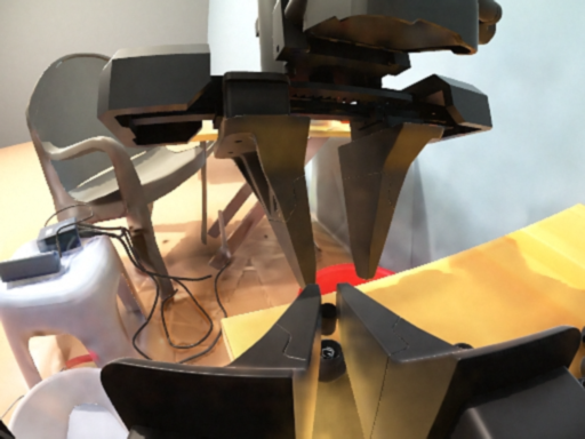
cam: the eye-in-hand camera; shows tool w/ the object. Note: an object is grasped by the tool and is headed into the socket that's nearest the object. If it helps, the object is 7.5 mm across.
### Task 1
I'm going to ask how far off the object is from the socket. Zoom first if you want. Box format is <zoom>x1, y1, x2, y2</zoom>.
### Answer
<zoom>280, 270, 400, 390</zoom>
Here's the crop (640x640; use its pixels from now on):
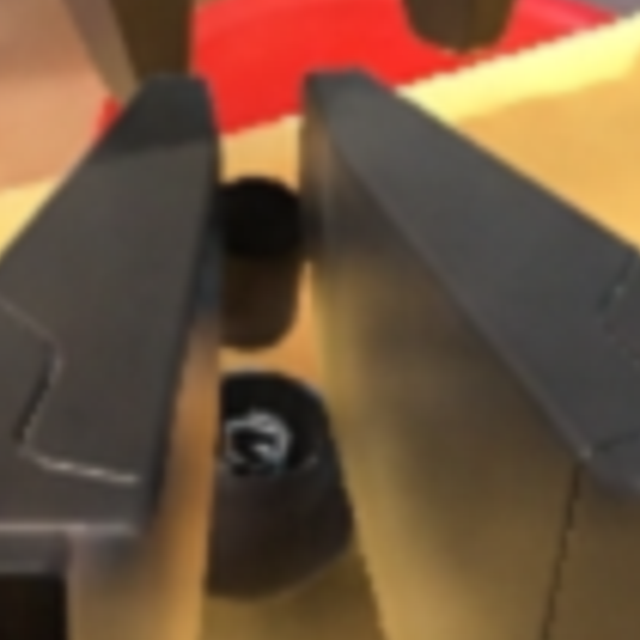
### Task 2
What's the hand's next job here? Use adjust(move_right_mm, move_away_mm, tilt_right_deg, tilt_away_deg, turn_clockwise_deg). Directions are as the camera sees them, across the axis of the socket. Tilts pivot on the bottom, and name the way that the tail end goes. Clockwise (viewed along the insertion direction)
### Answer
adjust(2.4, -8.6, 2, 13, 0)
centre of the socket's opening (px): [259, 424]
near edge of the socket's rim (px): [250, 473]
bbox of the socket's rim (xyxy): [195, 377, 322, 474]
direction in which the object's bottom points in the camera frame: [0.04, 0.79, 0.61]
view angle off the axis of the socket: 40 degrees
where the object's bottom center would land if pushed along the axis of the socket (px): [242, 334]
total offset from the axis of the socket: 9.0 mm
